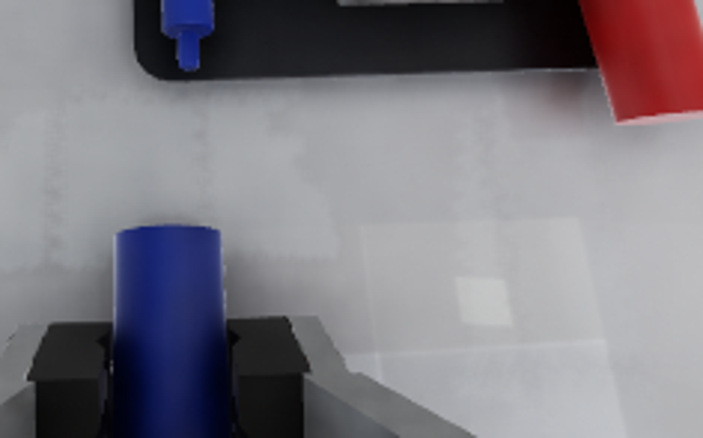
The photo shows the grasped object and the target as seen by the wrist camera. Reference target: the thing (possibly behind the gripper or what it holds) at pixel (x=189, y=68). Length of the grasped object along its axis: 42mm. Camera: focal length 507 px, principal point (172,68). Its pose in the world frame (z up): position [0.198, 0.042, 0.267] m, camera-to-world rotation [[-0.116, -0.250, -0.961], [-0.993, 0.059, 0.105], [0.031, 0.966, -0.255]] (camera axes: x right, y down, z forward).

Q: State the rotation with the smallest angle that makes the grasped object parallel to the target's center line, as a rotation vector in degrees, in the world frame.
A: [-1, -13, 0]

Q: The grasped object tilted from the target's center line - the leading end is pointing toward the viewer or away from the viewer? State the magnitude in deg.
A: Away, 13 degrees

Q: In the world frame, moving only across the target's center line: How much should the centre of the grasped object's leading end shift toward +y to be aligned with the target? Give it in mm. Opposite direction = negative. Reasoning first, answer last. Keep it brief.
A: Move to the right ≈ 5.0 mm, along [-0.10, -1.00, 0.00]
Move away from the viewer ≈ 9.6 mm, along [-1.00, 0.10, 0.00]
y: 5.0 × -1.0 + 9.6 × 0.1 = -4.0 mm
Final answer: -4.0

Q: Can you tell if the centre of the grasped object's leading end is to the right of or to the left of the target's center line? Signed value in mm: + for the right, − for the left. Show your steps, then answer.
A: Leading end at (168,235), target at (189,68)
Gap along the axis ≈ 32.8 mm
Pushed straight on, it lands at (163,56)
Its miss has a component of 25.0 px to the left
Scale that way ≈ 4.96 px/mm
Offset = 25.0 / 4.96 = 5.0 mm
Final answer: -5.0

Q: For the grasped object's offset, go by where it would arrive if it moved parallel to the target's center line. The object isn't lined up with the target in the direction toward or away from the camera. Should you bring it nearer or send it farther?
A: Farther
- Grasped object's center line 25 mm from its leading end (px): (171,405)
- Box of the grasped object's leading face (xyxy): [114, 224, 222, 244]
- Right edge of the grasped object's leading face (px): (222,234)
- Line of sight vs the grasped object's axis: 80 degrees
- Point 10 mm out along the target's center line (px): (190,115)
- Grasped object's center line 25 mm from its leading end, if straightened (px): (172,396)
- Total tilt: 13 degrees
